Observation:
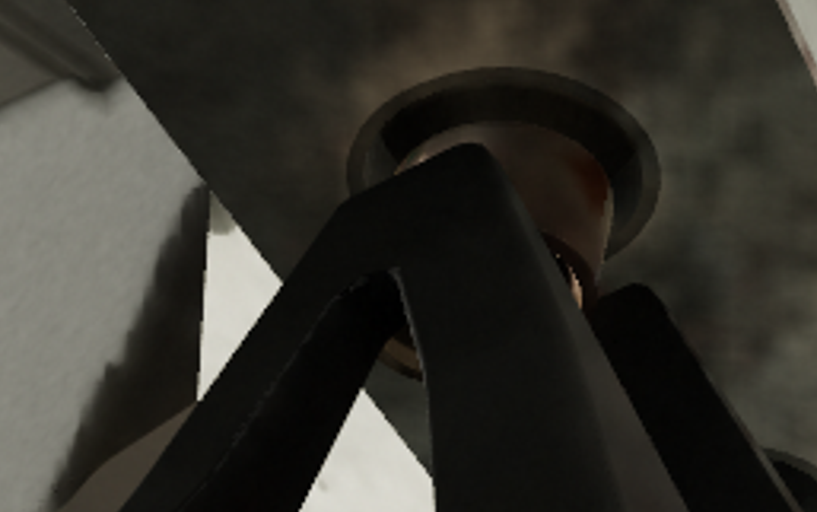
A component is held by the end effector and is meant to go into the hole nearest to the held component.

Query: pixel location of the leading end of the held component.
(499, 198)

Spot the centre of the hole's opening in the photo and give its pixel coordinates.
(501, 181)

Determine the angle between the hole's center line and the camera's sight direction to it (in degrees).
46°

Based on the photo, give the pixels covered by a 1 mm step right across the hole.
11.5

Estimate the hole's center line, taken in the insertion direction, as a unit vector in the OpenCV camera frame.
[0.10, -0.65, 0.76]

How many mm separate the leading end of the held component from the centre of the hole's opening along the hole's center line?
0.6 mm

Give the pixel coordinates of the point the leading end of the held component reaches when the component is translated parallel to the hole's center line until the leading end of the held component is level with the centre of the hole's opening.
(500, 193)

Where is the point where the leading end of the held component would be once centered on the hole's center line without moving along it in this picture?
(501, 186)

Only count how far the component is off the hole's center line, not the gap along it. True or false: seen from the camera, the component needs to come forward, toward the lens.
True

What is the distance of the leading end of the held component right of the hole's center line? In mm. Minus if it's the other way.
0.0

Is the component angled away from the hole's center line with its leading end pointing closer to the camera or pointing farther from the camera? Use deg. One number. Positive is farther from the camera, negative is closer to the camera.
1
